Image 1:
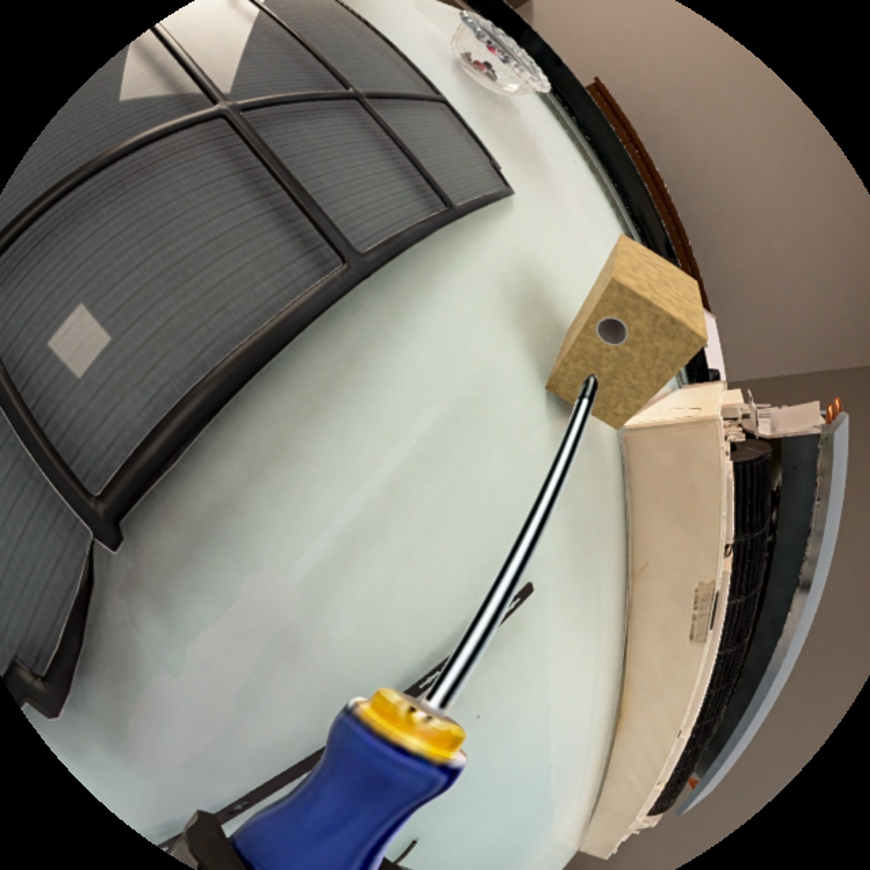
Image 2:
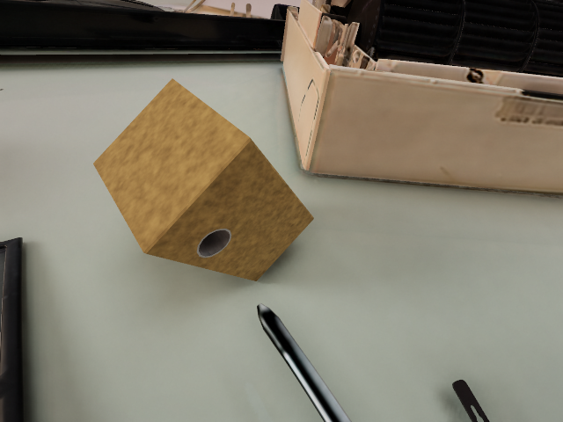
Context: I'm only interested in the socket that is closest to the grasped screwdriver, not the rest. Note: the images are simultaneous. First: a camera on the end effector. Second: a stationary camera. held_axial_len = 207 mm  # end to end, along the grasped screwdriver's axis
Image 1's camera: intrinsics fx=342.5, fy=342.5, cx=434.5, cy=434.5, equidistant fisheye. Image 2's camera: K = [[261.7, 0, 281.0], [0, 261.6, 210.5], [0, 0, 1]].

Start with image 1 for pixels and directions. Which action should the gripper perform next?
Swing the grasped screwdriver's tail end 6° away from the viewer, pivoting on its leading end. Shift the grasped screwdriver 3 mm to the right and 2 mm toward the viewer. Then slide it straight in.
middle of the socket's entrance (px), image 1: (612, 331)
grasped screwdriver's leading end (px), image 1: (593, 375)
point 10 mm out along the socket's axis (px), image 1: (608, 347)
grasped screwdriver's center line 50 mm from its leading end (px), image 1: (542, 506)
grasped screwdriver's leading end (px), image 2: (259, 304)
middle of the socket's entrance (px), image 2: (214, 243)
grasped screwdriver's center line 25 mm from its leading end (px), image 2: (316, 394)
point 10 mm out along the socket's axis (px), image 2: (232, 264)
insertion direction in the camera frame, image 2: [-0.64, -0.58, 0.50]
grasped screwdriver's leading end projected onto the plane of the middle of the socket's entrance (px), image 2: (215, 249)
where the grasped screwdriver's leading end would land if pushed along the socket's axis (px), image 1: (604, 333)
